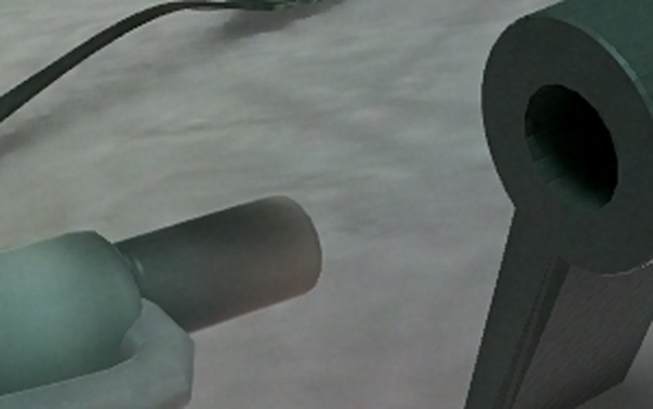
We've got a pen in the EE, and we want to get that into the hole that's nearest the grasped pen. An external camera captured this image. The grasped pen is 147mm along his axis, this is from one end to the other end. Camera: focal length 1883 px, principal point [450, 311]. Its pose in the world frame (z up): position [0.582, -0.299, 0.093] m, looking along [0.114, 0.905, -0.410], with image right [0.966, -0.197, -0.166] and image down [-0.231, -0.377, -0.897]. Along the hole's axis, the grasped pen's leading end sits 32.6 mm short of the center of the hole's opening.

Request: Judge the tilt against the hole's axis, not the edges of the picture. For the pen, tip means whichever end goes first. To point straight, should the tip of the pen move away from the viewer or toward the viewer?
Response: toward
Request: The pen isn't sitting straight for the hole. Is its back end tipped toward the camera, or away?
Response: Toward
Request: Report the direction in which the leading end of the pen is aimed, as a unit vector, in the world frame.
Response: [0.88, 0.47, -0.08]
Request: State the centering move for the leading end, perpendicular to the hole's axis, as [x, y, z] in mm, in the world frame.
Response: [2.4, -4.6, -0.7]
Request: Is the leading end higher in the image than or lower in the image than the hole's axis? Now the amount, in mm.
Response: Higher, 2.8 mm
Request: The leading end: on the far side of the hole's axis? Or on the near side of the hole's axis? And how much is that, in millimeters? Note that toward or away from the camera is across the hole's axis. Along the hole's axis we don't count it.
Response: Far side, 4.5 mm
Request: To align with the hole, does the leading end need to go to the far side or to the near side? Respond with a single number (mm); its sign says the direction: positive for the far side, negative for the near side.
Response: -4.5
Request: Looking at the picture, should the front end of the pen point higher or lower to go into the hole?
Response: higher
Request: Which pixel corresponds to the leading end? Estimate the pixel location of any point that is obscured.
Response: [299, 240]
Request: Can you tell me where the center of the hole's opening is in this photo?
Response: [570, 148]
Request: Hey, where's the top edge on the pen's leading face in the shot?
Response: [281, 191]
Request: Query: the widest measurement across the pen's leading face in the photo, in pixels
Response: 103 px
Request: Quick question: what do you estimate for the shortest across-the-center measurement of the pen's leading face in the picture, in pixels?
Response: 52 px
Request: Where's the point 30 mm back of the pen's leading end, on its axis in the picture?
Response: [35, 333]
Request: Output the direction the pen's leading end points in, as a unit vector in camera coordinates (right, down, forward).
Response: [0.77, -0.31, 0.56]
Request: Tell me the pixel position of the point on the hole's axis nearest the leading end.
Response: [330, 257]
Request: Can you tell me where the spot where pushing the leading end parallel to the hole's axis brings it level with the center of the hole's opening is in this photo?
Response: [537, 134]
